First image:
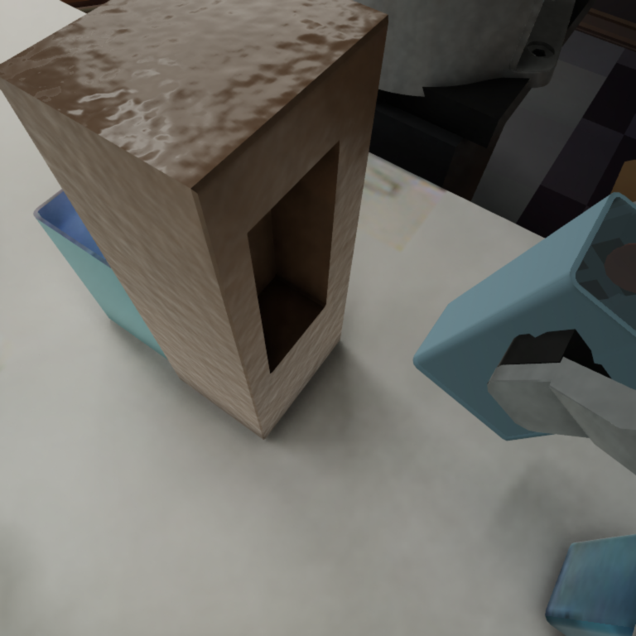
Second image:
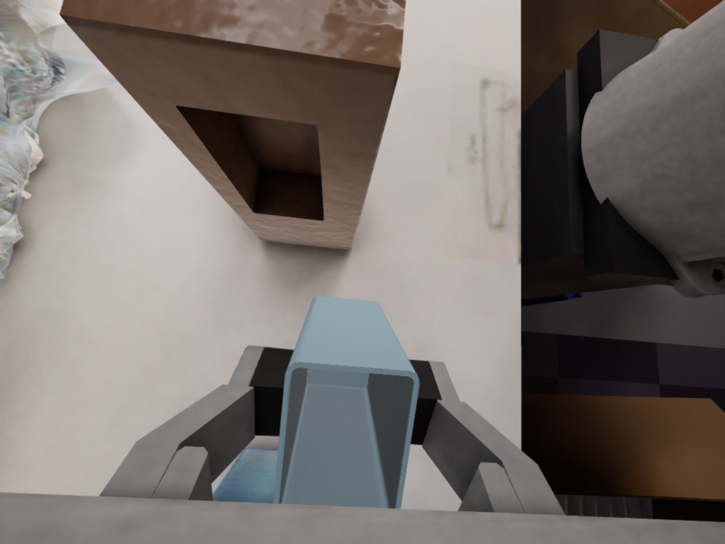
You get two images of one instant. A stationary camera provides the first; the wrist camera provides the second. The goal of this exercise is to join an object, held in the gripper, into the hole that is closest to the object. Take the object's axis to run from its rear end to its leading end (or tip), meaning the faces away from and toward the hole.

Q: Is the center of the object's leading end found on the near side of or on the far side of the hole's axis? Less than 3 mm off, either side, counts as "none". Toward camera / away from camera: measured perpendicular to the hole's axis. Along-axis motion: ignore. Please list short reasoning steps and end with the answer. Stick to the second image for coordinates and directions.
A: The second image: leading end at (349, 321), hole at (275, 182)
The first image: leading end at (491, 292), hole at (298, 279)
Let g be the gap along the axis, d the offset away from the second image's camera, and s the offset to the right in the second image
s ≈ 29.3 mm
In the second image it looks 38.3 mm out along the axis: 0.92 g + 0.39 d - 0.06 s = 38.3
In the first image it looks -23.9 mm across the axis (down is positive): 0.54 d - 0.84 s = -23.9
Solving: g = 43.0 mm, d = 1.3 mm
Answer: none
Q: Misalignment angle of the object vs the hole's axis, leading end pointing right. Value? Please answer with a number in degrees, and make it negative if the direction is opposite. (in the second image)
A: -1
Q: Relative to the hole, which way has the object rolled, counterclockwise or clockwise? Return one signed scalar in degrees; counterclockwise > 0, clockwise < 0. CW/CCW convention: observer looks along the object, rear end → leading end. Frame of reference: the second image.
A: -1
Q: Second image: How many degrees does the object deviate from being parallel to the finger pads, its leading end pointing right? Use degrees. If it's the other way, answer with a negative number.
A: 0
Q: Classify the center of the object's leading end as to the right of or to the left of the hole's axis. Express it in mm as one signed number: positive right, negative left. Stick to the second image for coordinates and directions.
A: +29.3
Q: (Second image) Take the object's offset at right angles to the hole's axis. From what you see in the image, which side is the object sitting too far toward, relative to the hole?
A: The right
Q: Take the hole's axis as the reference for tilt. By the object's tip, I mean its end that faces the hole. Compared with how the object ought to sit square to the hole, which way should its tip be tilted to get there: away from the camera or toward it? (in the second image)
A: Away from the camera
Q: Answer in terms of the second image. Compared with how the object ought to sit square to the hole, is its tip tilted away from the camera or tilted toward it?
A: Toward it
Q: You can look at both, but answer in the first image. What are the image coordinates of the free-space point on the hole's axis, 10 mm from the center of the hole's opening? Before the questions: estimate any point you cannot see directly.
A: (330, 298)
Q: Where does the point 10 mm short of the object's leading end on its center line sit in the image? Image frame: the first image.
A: (519, 315)
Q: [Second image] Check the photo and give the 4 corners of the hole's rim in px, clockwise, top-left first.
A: (175, 105), (317, 125), (324, 221), (253, 212)
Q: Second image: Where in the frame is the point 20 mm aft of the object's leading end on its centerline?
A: (342, 378)
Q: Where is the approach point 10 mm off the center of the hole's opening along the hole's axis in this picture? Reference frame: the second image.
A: (271, 211)
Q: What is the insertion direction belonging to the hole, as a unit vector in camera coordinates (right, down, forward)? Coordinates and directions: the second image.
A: [0.09, -0.98, 0.16]
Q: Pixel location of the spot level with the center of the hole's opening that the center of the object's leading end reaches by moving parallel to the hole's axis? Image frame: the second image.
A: (361, 197)
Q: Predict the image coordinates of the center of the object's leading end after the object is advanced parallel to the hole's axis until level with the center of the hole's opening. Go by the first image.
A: (356, 219)
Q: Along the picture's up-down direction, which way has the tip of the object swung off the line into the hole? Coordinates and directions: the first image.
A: Upward
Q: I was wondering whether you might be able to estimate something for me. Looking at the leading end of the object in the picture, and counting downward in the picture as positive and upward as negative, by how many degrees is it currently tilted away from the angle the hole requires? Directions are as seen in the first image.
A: -10°
